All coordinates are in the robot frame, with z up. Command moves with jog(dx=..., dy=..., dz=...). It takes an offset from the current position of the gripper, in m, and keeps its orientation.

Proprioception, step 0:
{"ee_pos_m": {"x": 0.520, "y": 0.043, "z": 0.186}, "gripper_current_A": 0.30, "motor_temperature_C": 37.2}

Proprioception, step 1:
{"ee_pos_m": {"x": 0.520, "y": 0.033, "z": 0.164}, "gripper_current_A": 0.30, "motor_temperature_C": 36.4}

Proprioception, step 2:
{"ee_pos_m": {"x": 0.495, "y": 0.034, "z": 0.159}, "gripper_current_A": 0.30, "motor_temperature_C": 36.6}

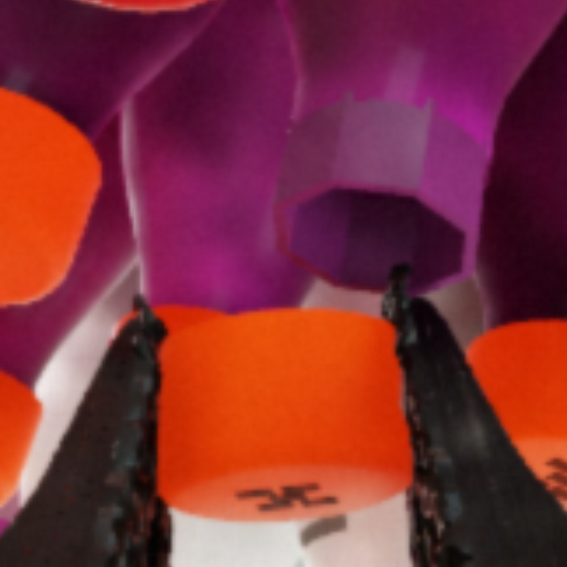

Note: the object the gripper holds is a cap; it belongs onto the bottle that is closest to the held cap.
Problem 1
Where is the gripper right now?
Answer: {"x": 0.495, "y": 0.034, "z": 0.159}
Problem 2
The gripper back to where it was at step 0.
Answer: jog(dx=0.025, dy=0.009, dz=0.027)
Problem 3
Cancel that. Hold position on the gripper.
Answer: jog(dx=0.000, dy=0.000, dz=0.000)
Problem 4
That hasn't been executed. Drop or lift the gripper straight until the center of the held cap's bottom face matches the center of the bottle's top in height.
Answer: jog(dx=0.000, dy=0.000, dz=-0.009)
